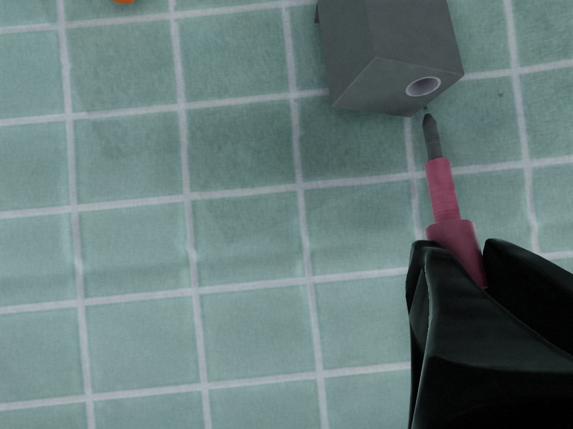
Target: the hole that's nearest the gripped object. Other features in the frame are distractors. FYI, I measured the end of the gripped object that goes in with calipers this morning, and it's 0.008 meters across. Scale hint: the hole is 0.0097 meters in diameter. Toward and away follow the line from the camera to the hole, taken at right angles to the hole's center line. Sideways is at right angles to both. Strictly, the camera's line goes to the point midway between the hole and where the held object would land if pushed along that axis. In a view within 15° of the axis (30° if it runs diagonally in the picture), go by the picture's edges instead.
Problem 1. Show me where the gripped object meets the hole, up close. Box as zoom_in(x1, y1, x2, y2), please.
zoom_in(320, 50, 490, 220)
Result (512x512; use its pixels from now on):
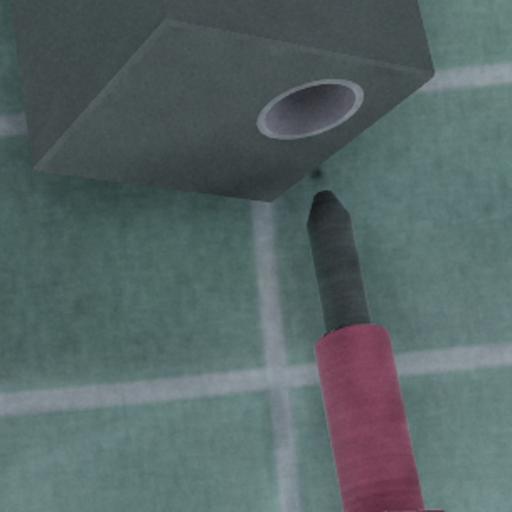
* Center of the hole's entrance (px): [309, 110]
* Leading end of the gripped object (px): [322, 193]
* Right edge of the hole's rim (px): [355, 96]
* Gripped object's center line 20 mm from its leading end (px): [351, 345]
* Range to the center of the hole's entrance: 14.2 cm
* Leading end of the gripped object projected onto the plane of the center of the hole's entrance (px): [314, 153]
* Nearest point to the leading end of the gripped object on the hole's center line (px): [318, 153]
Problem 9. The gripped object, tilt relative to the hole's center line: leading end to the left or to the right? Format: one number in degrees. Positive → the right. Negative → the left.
1
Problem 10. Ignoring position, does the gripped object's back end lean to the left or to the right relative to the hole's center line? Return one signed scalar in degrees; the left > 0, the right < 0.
1
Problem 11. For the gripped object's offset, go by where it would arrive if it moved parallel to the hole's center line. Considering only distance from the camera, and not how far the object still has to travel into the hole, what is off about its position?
It is too far from the camera
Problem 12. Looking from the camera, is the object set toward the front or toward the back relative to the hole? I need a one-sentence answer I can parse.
It is set toward the back.
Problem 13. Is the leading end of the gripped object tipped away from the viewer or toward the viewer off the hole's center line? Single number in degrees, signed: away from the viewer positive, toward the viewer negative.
6
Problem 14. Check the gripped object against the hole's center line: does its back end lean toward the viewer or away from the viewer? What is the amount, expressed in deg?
6° toward
